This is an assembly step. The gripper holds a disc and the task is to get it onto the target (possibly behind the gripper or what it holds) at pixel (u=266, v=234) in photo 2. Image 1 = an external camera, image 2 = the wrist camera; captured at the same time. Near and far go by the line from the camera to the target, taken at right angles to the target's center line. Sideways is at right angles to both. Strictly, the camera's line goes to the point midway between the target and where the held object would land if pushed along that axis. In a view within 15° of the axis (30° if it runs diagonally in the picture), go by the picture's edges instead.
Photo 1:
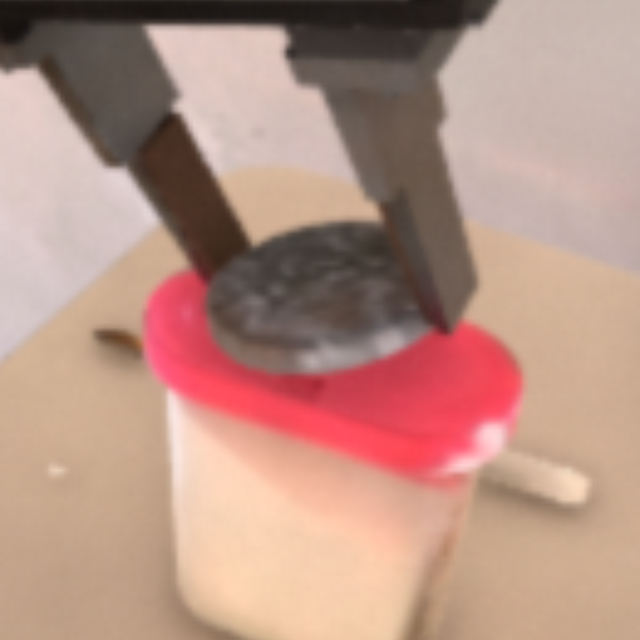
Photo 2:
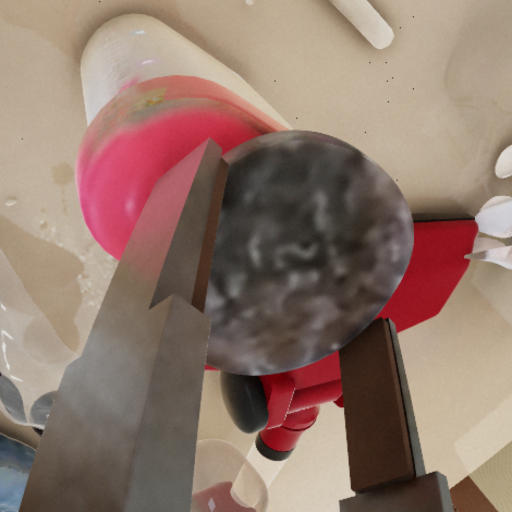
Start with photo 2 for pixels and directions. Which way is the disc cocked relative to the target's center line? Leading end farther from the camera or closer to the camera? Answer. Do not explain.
Farther
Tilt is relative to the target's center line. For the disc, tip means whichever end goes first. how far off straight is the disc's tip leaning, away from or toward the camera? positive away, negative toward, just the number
+15°
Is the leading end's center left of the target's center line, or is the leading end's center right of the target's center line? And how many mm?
0 mm
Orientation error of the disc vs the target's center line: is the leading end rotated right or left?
Right
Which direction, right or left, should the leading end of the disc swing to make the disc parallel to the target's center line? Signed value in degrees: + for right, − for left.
-2
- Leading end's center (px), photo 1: (335, 304)
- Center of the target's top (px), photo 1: (331, 337)
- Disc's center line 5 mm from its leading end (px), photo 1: (332, 286)
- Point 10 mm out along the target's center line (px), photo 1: (333, 307)
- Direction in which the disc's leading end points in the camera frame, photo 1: [0.15, 0.84, 0.52]
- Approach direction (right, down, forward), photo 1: [-0.06, 0.76, 0.65]
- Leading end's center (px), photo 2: (284, 259)
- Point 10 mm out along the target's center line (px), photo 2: (281, 258)
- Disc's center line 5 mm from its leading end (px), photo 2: (289, 269)
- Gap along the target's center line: 11 mm
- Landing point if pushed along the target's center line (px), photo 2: (267, 234)
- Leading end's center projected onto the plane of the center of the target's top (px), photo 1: (332, 337)
